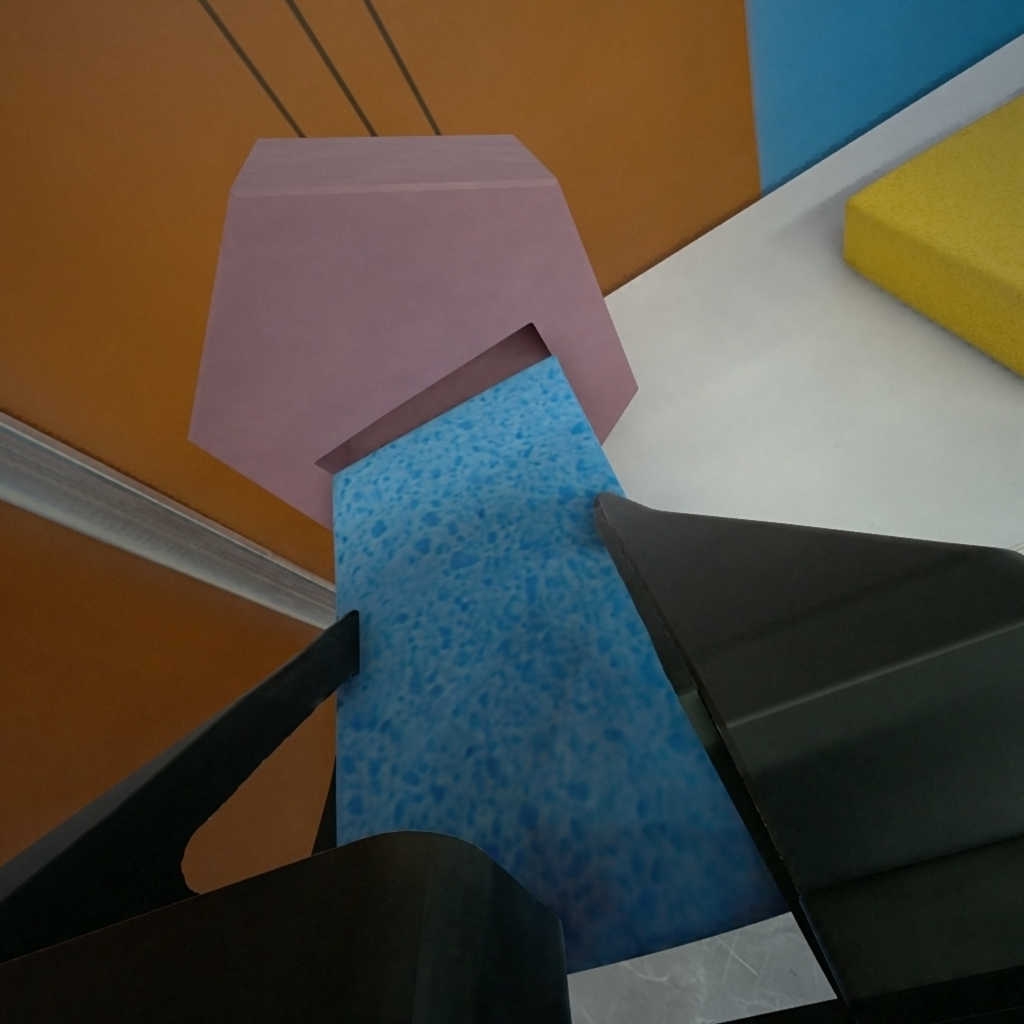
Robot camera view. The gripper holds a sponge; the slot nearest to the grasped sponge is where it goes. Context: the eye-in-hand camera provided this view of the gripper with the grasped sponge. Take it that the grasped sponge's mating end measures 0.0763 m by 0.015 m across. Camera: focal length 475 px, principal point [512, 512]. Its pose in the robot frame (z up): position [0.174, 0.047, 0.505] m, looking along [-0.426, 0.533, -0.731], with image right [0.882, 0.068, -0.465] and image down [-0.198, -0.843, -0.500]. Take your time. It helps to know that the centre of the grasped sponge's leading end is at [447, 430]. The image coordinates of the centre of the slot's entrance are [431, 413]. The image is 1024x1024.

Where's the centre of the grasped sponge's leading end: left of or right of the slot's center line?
right
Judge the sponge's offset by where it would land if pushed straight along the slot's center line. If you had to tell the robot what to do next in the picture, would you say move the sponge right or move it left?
I'd say move it left.
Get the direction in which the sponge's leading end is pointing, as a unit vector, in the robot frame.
[-0.31, 0.95, 0.05]
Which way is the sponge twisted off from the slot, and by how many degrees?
Clockwise, 2°
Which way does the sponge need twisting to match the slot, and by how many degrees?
Counterclockwise, 2°
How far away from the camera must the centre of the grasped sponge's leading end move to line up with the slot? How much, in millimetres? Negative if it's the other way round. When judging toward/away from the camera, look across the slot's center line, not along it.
-6
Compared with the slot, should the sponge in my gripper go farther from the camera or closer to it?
It should go closer to the camera.
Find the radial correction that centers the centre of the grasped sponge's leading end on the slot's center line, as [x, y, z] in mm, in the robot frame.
[-0.8, -0.3, 6.8]
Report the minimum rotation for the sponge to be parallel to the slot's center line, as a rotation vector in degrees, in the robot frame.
[-3, -1, 1]
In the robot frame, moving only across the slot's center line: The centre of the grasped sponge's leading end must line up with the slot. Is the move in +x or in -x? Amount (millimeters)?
-x, 1 mm
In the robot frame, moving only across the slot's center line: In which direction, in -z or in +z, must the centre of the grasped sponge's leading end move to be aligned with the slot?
+z
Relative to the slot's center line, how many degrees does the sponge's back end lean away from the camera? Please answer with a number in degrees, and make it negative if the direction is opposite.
3
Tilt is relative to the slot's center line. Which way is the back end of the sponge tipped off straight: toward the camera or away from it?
The back end is tipped away from the camera.
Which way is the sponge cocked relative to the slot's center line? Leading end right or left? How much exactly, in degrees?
0 degrees
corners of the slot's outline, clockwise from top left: [312, 460], [533, 320], [556, 363], [350, 488]
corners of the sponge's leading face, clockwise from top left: [332, 472], [551, 350], [568, 387], [363, 496]
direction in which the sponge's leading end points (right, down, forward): [-0.23, -0.77, 0.60]
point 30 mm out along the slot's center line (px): [444, 484]
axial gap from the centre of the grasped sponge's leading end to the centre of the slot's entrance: 2 mm
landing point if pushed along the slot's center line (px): [446, 426]
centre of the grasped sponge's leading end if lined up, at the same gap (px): [431, 417]
